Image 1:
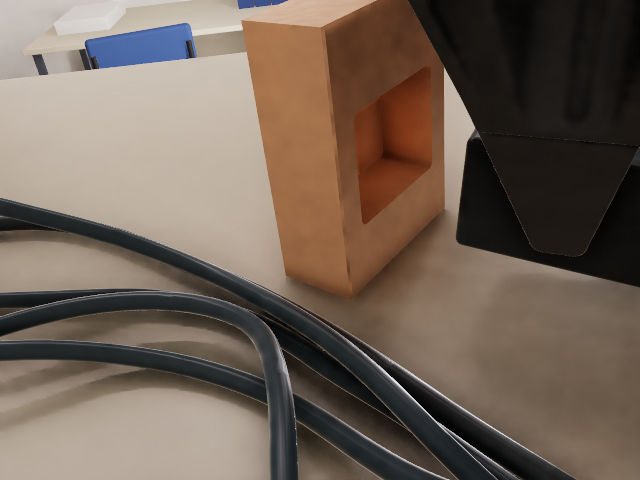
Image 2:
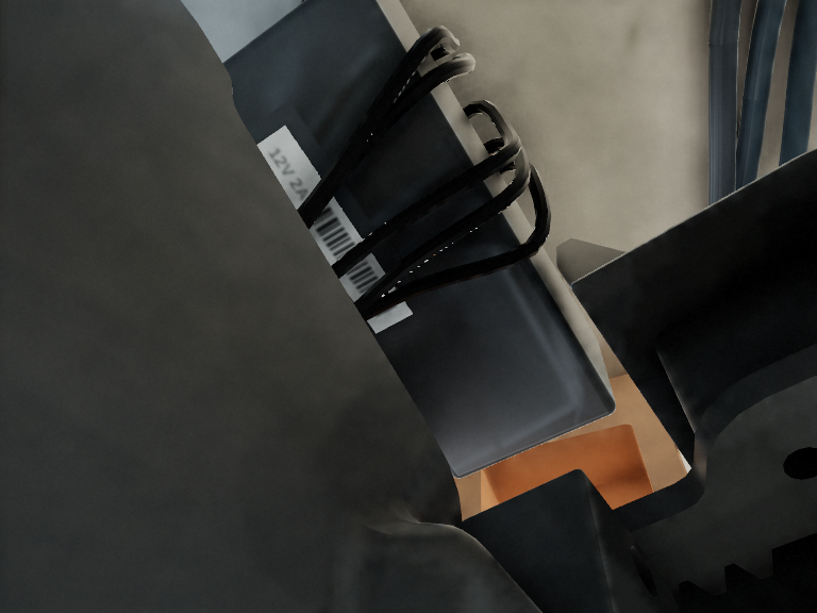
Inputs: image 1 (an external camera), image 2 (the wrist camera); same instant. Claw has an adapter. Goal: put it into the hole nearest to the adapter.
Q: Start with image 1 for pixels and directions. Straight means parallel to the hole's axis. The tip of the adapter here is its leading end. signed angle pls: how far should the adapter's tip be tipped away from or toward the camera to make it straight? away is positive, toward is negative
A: +12°

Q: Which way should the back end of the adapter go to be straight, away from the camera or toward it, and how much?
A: Toward the camera, 12 degrees.

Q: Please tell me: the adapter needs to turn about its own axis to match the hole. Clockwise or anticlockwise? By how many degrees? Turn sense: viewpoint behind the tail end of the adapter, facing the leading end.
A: 0 deg
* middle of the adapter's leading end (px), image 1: [478, 160]
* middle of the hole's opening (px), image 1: [397, 143]
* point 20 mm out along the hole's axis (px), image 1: [463, 156]
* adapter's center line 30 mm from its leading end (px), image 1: [601, 183]
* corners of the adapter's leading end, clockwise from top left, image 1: [502, 78], [488, 176], [452, 245], [465, 139]
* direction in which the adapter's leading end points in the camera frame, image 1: [-0.90, -0.23, 0.36]
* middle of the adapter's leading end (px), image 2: [531, 409]
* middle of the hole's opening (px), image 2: [561, 488]
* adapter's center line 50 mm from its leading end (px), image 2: [409, 221]
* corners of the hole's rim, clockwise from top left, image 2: [480, 459], [631, 422], [664, 524], [482, 561]
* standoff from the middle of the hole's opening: 24 mm
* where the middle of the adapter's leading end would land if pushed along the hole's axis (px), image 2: [562, 487]
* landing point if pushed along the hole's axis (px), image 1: [396, 144]
